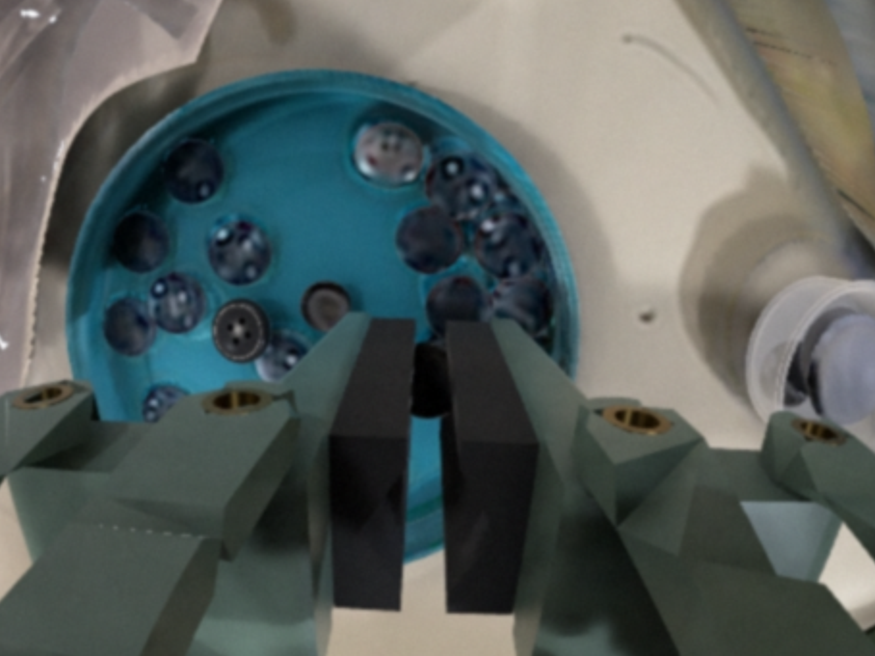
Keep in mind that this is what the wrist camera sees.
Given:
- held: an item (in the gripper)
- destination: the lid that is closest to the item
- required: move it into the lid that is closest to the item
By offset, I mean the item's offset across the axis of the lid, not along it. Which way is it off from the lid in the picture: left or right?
Right

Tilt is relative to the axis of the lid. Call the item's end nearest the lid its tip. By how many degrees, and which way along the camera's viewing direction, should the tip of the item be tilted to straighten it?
10° toward the camera

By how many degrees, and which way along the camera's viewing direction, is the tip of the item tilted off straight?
10° away from the camera
